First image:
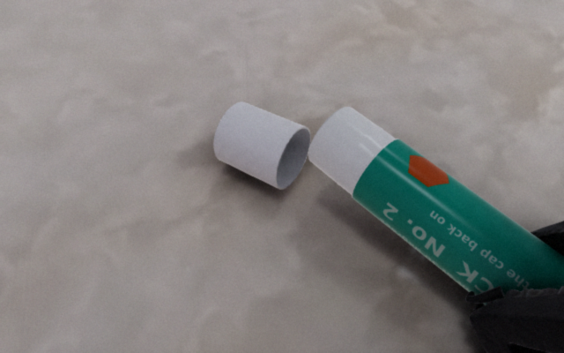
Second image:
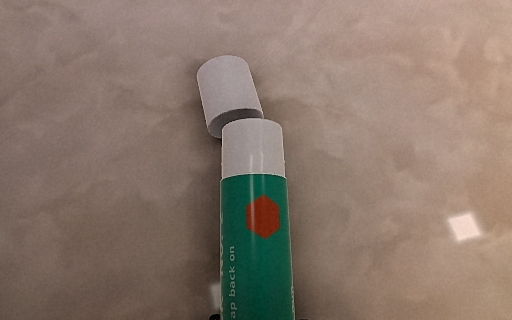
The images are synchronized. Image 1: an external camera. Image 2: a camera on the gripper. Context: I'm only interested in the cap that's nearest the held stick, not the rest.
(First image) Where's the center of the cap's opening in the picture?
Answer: (293, 158)
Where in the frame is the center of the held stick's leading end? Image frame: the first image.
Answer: (330, 134)
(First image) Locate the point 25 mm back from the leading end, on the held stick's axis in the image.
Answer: (405, 191)
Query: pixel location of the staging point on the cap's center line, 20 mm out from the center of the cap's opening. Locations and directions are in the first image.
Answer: (356, 186)
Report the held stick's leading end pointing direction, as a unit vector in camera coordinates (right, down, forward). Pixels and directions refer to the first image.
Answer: [-0.71, -0.60, 0.38]
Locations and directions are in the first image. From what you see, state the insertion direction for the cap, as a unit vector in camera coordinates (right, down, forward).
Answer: [-0.84, -0.39, 0.37]
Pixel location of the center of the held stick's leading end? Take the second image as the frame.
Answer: (252, 129)
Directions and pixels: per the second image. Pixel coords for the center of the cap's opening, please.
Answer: (236, 124)
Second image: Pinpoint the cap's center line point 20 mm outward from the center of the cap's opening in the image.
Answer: (250, 178)
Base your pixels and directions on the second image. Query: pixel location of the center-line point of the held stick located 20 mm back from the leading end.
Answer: (254, 195)
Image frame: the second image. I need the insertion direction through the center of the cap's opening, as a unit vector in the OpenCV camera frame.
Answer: [-0.24, -0.89, 0.39]
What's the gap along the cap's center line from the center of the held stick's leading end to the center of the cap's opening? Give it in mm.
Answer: 9.6 mm
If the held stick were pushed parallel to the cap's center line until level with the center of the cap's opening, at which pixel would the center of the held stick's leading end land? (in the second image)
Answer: (244, 103)
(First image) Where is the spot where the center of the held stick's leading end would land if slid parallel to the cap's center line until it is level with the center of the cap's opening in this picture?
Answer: (299, 121)
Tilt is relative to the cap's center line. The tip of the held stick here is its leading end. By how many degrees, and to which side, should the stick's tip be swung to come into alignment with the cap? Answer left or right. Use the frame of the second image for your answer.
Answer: 13 degrees, left
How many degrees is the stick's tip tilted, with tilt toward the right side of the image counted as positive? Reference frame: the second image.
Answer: 13°
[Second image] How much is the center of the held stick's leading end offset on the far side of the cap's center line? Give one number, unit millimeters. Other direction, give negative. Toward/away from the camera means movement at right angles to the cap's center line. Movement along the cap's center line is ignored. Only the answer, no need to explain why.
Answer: -11.2
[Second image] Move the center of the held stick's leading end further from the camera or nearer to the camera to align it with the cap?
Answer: Further
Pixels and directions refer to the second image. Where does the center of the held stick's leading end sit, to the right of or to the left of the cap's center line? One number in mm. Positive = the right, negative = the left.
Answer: 4.4
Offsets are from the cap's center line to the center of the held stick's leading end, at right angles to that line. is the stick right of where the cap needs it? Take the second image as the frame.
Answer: yes
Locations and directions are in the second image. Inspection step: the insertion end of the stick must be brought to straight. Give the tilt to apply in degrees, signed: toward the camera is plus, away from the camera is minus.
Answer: -6°
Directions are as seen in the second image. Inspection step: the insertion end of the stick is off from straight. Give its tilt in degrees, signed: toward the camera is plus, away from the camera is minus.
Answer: 6°
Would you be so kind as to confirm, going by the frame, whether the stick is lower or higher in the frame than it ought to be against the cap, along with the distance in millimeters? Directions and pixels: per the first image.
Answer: Higher, 10.0 mm
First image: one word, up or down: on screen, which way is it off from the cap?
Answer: up
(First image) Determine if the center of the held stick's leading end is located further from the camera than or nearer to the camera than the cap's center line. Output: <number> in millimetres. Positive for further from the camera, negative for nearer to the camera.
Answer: -6.7
